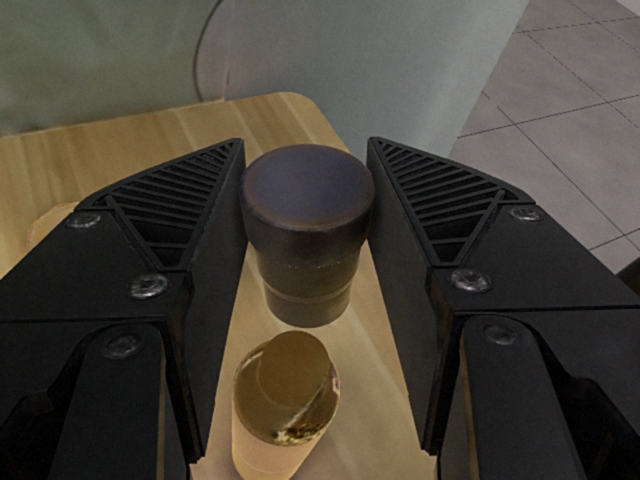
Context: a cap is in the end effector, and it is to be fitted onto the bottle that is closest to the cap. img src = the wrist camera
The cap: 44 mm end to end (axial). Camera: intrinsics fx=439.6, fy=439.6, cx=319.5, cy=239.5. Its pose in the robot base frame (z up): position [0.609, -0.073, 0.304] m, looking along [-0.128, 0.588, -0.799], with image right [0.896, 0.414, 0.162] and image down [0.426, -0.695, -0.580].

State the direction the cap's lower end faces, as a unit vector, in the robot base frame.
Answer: [0.19, -0.05, -0.98]
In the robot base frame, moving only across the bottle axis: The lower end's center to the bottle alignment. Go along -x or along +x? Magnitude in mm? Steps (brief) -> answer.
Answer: Move right ≈ 3.0 mm, along [0.98, 0.18, 0.00]
Move farther from the camera ≈ -9.8 mm, along [-0.18, 0.98, 0.00]
x: 3.0 × 0.98 + -9.8 × -0.18 = 4.7 mm
Answer: 4.7 mm +x
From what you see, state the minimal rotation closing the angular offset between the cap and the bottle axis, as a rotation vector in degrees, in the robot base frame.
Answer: [3, 11, 0]
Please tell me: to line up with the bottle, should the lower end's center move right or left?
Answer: right
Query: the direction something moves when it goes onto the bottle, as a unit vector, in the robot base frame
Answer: [0.00, 0.00, -1.00]
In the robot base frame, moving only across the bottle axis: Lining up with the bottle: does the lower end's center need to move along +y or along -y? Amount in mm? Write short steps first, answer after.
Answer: Move right ≈ 3.0 mm, along [0.98, 0.18, 0.00]
Move farther from the camera ≈ -9.8 mm, along [-0.18, 0.98, 0.00]
y: 3.0 × 0.18 + -9.8 × 0.98 = -9.1 mm
Answer: 9.1 mm -y
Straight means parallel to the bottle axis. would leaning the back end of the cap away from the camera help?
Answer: no
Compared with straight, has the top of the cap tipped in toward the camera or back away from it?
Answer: It has tipped 5 degrees back away from the camera.
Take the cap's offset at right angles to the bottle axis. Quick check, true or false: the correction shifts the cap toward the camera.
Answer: True
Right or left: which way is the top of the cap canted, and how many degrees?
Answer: Left, 10 degrees
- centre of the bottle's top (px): [295, 362]
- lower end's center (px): [307, 292]
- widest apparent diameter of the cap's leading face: 85 px
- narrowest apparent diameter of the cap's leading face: 68 px
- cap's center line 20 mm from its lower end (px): [306, 250]
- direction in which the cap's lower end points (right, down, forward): [-0.01, 0.68, 0.73]
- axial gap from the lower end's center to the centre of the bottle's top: 33.3 mm
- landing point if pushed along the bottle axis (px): [295, 335]
